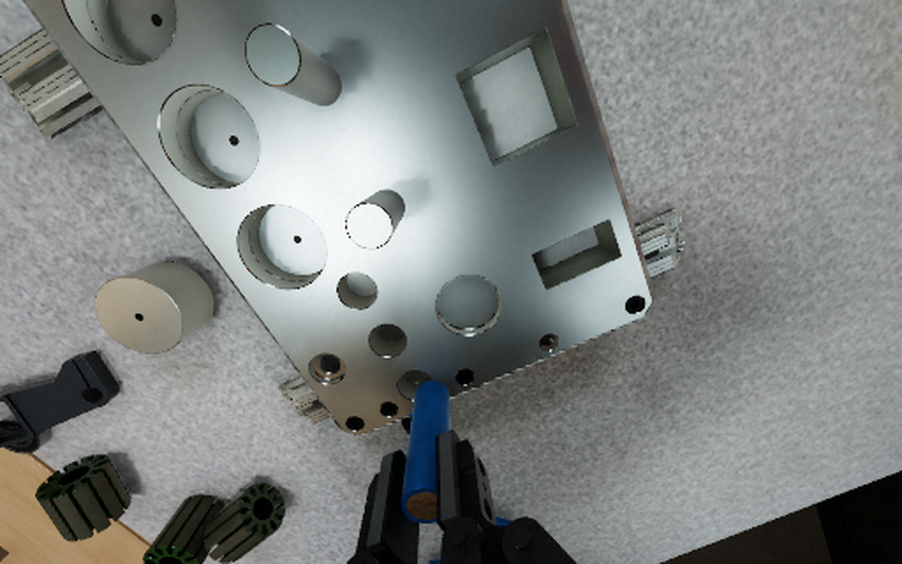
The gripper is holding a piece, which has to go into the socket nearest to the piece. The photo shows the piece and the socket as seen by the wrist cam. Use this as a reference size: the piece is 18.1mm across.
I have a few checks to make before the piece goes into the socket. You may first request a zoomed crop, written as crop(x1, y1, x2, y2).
crop(380, 320, 560, 500)
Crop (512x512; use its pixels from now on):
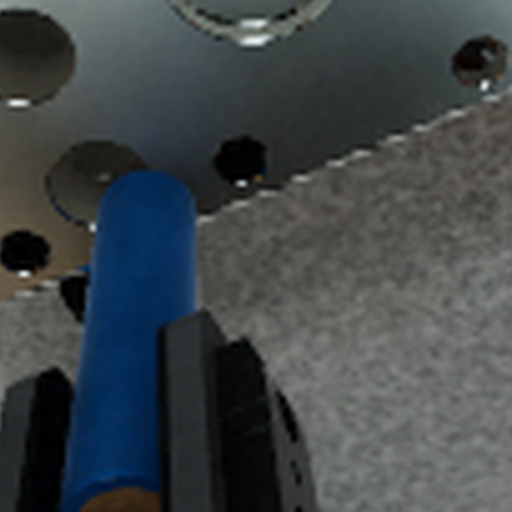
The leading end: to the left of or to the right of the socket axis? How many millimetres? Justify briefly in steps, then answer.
Leading end at x=147, y=209, socket at x=99, y=184
Gap along the axis ≈ 2.1 mm
Pushed straight in, it lands at x=147, y=202
Its miss has a component of 49.6 px right
Scale that way ≈ 5.4 px/mm
Offset = 49.6 / 5.4 = 9.2 mm
So: 9.2 mm right
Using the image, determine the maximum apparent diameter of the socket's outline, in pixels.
100
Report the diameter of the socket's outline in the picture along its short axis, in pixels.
84
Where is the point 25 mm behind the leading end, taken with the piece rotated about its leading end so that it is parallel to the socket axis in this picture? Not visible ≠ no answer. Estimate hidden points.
x=144, y=307
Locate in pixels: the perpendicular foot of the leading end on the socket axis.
x=98, y=191
